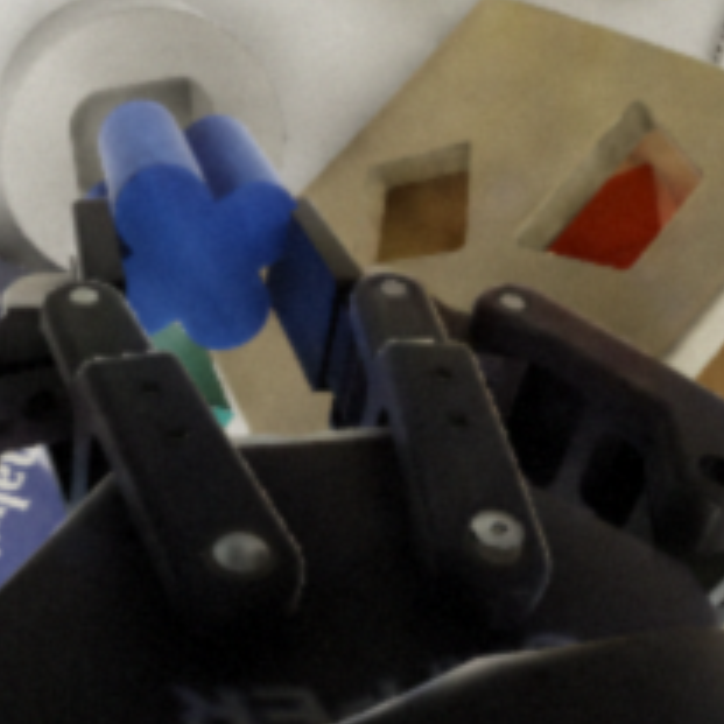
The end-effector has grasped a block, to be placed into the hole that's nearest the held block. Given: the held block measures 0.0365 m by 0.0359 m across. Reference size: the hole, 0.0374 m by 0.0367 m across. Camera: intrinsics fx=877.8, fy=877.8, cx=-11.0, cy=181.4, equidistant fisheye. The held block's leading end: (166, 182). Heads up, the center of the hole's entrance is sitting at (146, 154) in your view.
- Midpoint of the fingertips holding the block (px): (187, 239)
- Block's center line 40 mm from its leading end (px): (197, 263)
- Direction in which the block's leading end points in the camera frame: [0.04, -0.37, 0.93]
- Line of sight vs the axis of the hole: 22°
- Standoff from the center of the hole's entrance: 21.1 mm
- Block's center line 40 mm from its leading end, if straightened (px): (212, 255)
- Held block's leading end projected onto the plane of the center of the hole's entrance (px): (148, 153)
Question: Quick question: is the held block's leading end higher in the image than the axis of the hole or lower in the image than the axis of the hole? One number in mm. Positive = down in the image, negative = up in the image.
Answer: -0.3
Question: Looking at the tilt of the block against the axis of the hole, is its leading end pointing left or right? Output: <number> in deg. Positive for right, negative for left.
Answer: 4
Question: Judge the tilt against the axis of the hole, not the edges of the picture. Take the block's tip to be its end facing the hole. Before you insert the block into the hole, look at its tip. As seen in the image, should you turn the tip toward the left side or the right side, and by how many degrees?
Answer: The left side, 4 degrees
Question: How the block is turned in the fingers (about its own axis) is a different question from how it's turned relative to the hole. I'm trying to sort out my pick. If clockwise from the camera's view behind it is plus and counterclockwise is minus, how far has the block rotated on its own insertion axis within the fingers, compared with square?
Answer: 11°
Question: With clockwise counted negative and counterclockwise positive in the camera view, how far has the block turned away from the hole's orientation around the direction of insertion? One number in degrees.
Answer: -20°
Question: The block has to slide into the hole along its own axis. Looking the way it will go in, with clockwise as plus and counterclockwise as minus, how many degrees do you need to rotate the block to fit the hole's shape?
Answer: -20°
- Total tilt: 5°
